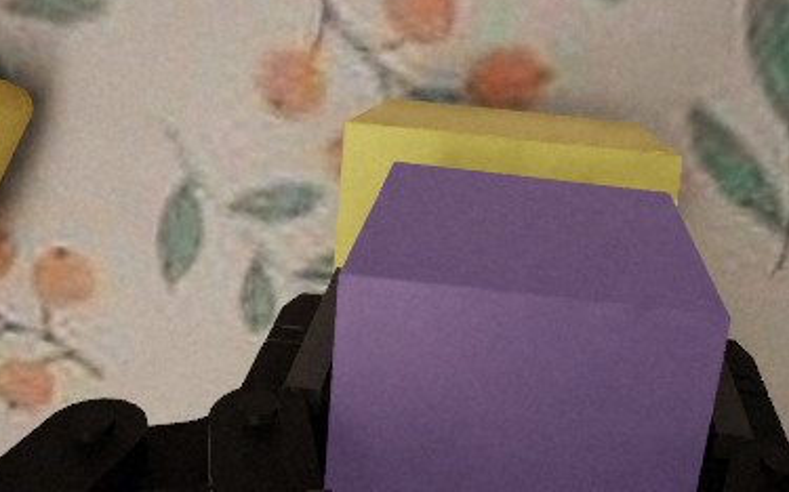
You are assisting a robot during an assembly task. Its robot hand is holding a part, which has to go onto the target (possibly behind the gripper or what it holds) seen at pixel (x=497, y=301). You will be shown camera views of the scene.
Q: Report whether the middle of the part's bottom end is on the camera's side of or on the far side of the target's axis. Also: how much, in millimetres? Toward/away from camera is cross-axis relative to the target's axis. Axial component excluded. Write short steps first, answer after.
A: Leading end at (516, 303), target at (497, 301)
Gap along the axis ≈ 20.2 mm
Pushed straight on, it lands at (515, 274)
Its miss has a component of 27.0 px towards the camera
Scale that way ≈ 4.63 px/mm
Offset = 27.0 / 4.63 = 5.8 mm
So: Camera's side, 5.8 mm
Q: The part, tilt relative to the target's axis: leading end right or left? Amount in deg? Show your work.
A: Leading end at (516, 303)
50 mm back along its center line: (512, 466)
If it were straight, that would be at (520, 414)
The difference has a component of 7.3 px left
At about 7.53 px/mm, that's 7.3 / 7.53 = 1.0 mm
Its tail end leans asin(1.0 / 50) = 1° that way, so its leading end points right
So: Right, 1°
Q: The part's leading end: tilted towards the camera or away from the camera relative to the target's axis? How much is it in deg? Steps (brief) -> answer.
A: If it were straight, the part would be seen about 17° from end-on
It's seen about 26° from end-on
Its tail end leans 26 - 17 = 9° away from the camera, so its leading end points towards the camera
So: Towards, 9°
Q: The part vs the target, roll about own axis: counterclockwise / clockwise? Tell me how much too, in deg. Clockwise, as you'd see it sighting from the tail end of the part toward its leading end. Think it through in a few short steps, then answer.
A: Across its leading end, its midline runs from (382, 288) to (648, 318)
Matched to the target, that would run from (382, 289) to (649, 316)
So it's rolled about 1° clockwise
So: Clockwise, 1°
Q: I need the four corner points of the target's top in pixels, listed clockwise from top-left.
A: (343, 119), (684, 154), (643, 474), (318, 443)
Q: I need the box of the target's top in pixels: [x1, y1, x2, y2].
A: [318, 119, 684, 474]
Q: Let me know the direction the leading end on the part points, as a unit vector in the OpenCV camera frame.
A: [0.02, -0.28, 0.96]
